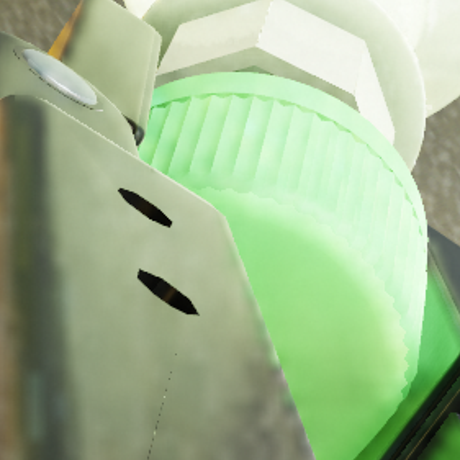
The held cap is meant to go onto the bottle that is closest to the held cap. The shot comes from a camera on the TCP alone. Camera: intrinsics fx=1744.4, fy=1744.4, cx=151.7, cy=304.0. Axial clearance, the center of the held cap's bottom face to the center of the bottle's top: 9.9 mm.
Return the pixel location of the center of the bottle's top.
[247, 178]
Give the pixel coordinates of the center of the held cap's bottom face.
[244, 236]
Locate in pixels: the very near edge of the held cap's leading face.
[292, 78]
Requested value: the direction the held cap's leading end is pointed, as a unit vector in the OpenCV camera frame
[0.17, -0.54, 0.83]
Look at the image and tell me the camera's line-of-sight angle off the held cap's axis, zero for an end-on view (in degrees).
31
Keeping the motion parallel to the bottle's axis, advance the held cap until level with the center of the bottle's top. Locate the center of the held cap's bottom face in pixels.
[260, 180]
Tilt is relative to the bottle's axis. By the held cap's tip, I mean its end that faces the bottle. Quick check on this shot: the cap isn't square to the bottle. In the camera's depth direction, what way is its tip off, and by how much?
Toward the camera, 5°
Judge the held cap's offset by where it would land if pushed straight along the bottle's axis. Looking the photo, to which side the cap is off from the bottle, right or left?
Right
